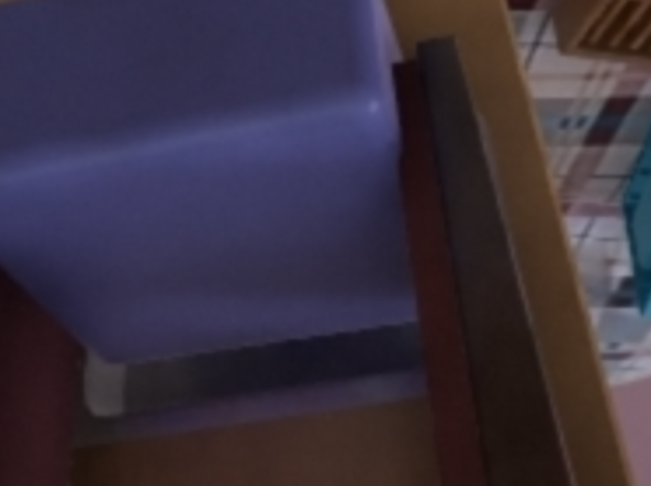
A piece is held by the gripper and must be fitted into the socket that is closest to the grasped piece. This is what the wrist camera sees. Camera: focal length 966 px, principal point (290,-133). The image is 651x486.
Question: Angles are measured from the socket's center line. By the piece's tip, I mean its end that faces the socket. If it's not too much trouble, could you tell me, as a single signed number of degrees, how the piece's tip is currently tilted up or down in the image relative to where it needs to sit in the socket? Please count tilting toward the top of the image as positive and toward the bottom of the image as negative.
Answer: -6°
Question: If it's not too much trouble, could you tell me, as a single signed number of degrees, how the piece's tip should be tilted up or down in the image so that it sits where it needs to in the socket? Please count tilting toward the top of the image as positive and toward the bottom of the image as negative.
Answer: +6°
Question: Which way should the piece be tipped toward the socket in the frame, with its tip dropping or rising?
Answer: rising
